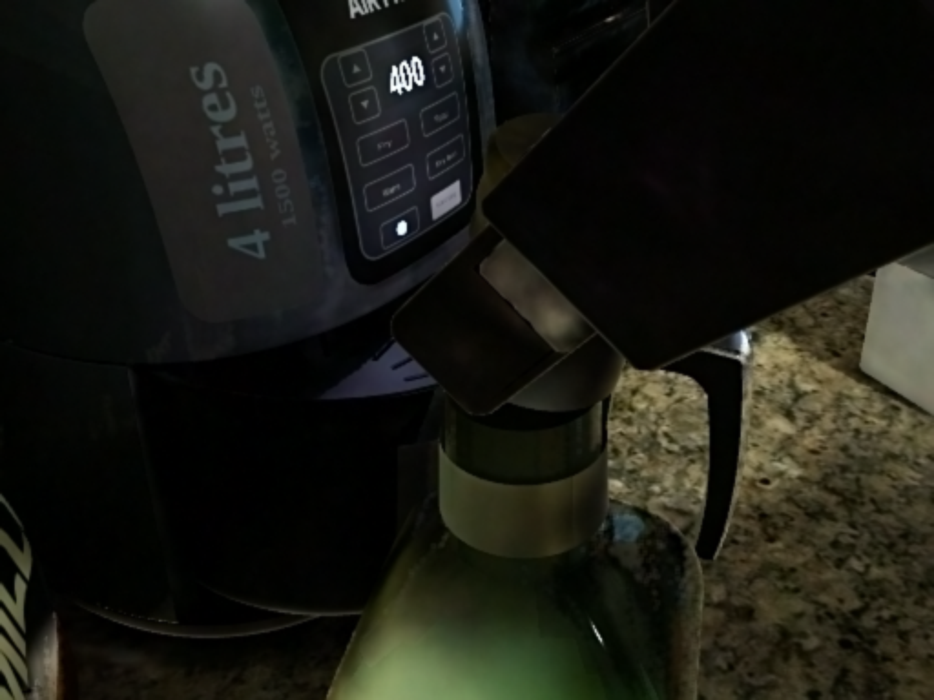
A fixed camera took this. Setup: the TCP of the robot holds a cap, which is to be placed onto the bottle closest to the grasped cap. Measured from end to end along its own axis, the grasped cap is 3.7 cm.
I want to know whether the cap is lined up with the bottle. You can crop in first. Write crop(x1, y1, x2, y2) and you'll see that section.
crop(410, 230, 690, 510)
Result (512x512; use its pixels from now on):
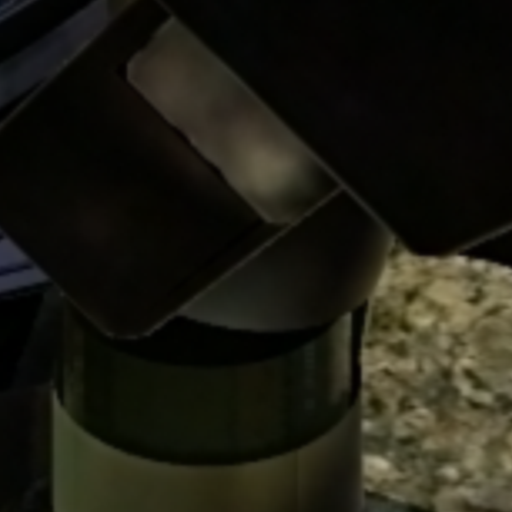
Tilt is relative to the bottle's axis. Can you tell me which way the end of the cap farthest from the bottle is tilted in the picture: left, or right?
Right
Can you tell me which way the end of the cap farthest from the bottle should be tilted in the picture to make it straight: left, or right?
Left
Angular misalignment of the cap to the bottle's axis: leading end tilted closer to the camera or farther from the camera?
farther
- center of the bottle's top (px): (205, 282)
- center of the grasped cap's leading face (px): (224, 221)
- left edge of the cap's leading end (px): (62, 192)
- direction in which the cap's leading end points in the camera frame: [-0.19, 0.78, 0.60]
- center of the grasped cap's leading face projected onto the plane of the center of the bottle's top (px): (224, 285)
